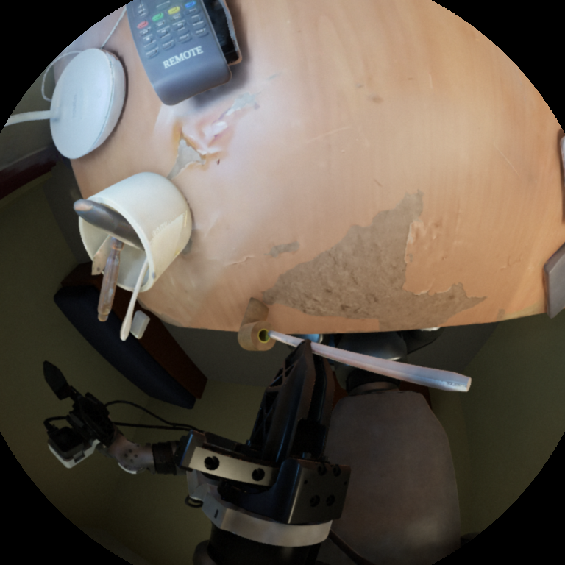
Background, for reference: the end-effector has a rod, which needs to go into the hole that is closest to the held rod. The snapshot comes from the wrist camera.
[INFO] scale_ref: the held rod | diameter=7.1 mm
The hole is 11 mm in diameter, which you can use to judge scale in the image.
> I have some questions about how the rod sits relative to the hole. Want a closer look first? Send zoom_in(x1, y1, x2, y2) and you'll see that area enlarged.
zoom_in(210, 280, 310, 380)
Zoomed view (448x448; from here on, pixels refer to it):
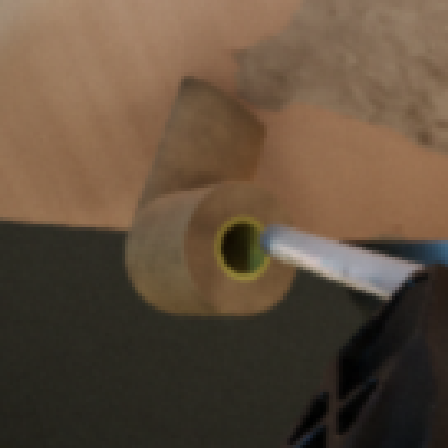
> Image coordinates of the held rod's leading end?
x=275, y=240
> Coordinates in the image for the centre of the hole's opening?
x=243, y=248
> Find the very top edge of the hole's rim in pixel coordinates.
x=241, y=222
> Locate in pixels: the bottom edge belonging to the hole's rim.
x=246, y=274
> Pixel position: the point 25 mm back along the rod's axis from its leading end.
x=324, y=256
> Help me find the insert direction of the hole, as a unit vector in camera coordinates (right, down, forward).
[-0.57, 0.25, 0.78]
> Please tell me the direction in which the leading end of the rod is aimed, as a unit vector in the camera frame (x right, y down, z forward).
[-0.42, 0.09, 0.90]
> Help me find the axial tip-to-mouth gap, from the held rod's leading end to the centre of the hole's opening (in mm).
3
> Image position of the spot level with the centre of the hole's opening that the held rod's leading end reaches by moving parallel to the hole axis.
x=268, y=240
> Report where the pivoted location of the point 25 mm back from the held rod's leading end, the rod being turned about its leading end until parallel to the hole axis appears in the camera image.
x=345, y=232
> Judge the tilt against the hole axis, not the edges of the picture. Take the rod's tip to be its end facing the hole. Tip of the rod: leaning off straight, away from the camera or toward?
Away
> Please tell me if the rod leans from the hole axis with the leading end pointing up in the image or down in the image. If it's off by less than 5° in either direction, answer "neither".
Up
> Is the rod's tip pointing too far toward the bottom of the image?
No
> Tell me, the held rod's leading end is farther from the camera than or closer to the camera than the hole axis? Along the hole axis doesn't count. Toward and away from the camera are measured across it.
Farther
